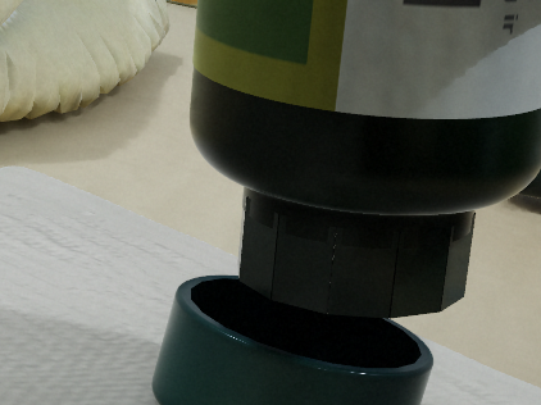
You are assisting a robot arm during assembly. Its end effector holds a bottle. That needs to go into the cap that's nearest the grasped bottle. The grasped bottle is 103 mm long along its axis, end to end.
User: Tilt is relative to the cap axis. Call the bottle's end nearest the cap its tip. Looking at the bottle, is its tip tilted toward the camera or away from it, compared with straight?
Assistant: away
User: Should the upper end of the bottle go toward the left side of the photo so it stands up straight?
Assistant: No
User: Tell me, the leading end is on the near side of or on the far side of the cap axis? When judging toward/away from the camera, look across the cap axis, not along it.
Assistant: far side
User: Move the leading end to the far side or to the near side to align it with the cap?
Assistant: near side
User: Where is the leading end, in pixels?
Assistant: (349, 279)
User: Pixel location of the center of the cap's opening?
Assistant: (305, 322)
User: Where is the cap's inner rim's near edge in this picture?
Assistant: (294, 356)
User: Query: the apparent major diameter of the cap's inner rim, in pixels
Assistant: 240
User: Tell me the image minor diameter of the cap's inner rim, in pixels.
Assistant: 66
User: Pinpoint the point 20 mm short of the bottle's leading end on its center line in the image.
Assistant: (364, 144)
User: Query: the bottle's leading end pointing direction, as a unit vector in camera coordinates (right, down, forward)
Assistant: [-0.06, 0.93, 0.36]
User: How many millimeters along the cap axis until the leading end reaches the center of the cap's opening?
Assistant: 7.6 mm
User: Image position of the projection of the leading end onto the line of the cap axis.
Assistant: (319, 274)
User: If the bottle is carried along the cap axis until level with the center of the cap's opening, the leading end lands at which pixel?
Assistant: (335, 327)
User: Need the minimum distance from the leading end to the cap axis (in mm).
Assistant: 4.7
